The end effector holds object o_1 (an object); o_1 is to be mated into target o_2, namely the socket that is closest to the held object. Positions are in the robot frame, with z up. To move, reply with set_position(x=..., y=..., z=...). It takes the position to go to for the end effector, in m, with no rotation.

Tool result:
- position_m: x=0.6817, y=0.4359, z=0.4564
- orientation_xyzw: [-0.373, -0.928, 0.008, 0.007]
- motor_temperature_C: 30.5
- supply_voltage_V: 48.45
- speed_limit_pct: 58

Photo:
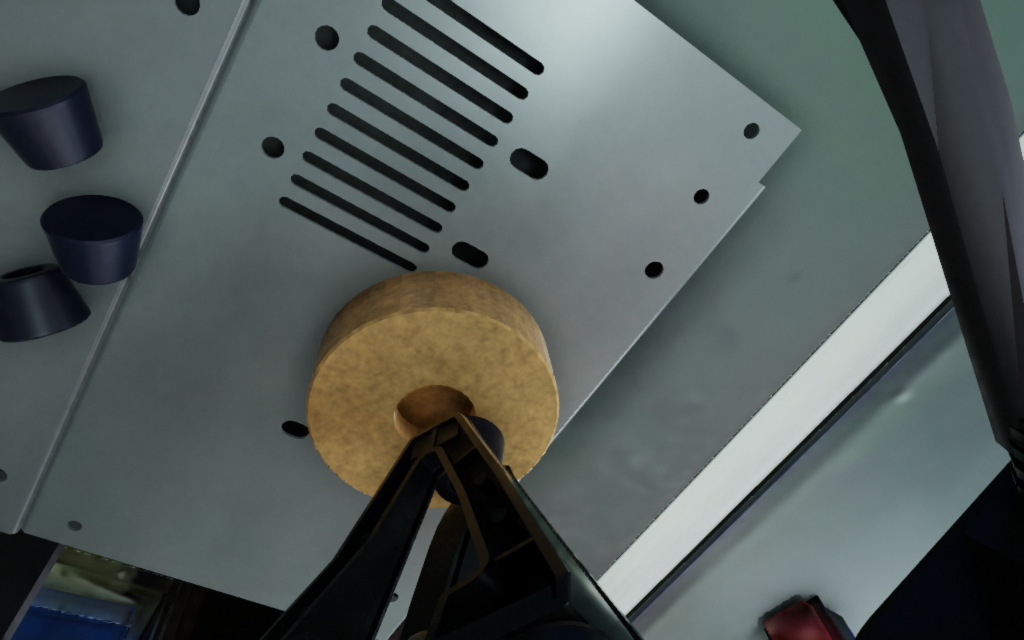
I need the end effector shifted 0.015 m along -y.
set_position(x=0.6817, y=0.4209, z=0.4564)
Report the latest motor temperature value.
30.5 C
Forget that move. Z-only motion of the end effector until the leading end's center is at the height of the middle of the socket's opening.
set_position(x=0.6817, y=0.4359, z=0.4493)
